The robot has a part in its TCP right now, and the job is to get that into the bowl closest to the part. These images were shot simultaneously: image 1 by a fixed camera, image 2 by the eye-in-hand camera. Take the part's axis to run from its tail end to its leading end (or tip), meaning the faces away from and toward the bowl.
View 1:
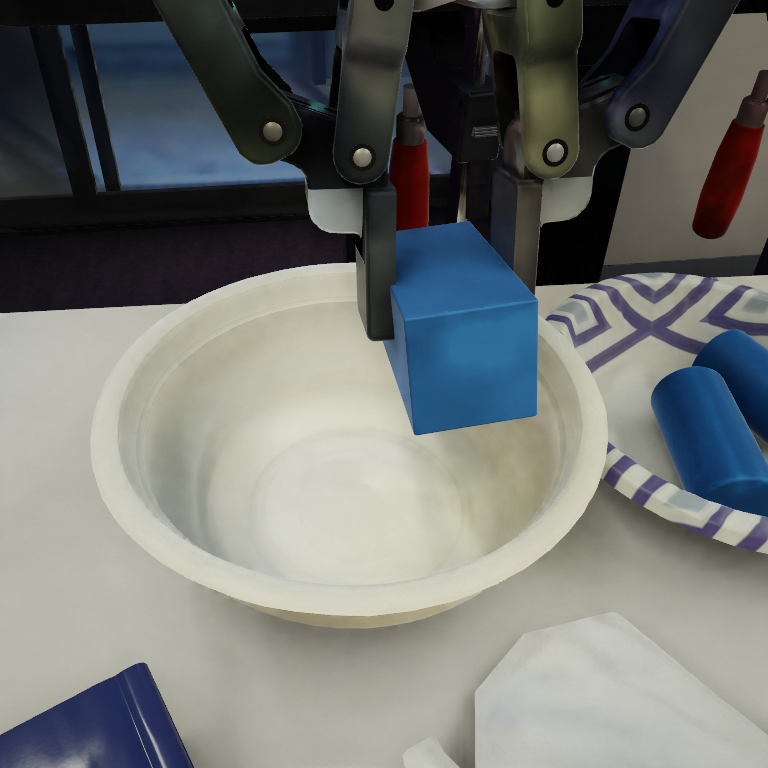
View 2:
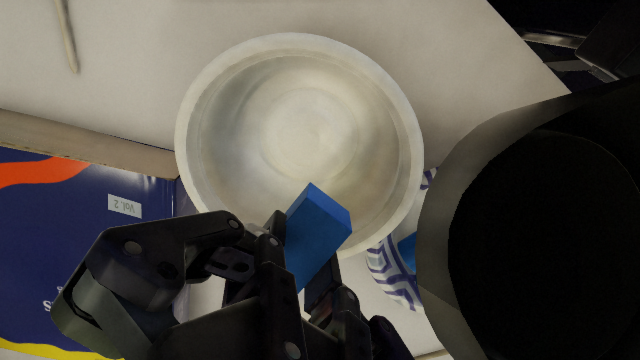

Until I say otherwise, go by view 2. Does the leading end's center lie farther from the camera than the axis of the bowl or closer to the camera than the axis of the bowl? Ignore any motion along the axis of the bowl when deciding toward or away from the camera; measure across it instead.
Farther
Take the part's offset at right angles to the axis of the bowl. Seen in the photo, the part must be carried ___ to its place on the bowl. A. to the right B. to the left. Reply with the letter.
B
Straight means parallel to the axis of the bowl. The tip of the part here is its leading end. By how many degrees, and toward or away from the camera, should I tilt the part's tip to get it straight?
13 degrees, toward the camera.
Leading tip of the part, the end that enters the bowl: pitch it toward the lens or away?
Toward the lens
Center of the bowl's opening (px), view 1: [352, 392]
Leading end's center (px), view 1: [447, 367]
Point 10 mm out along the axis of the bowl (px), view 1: [352, 367]
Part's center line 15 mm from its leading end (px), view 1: [444, 316]
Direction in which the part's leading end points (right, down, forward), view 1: [0.10, 0.86, 0.49]
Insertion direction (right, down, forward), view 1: [-0.02, 0.76, 0.65]
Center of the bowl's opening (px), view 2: [295, 167]
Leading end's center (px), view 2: [299, 234]
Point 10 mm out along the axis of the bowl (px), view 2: [293, 174]
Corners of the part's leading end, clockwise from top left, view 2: [310, 181], [349, 211], [288, 282], [250, 255]
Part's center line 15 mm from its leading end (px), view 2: [296, 245]
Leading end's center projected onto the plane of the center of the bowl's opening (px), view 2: [304, 211]
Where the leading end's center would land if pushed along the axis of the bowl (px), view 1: [441, 436]
